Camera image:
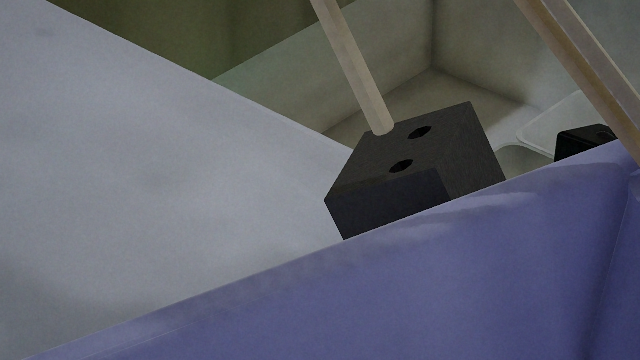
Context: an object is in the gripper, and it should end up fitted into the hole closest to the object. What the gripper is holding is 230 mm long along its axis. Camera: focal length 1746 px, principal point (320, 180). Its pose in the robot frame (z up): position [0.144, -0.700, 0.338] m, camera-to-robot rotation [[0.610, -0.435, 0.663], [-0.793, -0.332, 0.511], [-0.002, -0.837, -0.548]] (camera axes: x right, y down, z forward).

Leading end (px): (385, 131)
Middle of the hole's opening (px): (401, 166)
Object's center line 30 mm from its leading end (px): (339, 35)
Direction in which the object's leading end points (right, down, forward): [0.43, 0.87, 0.26]
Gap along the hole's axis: 13.1 mm
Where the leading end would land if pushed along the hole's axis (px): (404, 171)
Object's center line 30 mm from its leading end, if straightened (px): (339, 37)

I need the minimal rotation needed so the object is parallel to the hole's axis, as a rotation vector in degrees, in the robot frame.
[3, -3, 2]

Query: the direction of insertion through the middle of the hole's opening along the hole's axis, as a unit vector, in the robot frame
[0.12, -0.44, -0.89]

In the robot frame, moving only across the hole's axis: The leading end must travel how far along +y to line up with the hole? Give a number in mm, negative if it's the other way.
3.6

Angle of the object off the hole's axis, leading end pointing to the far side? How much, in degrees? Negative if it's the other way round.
-4

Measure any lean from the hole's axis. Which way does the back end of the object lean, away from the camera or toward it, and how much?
Away from the camera, 4 degrees.

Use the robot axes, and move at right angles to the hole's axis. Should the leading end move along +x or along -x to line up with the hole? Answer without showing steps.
+x

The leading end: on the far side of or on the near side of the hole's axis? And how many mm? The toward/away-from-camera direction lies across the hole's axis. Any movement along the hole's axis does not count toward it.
Near side, 5.2 mm
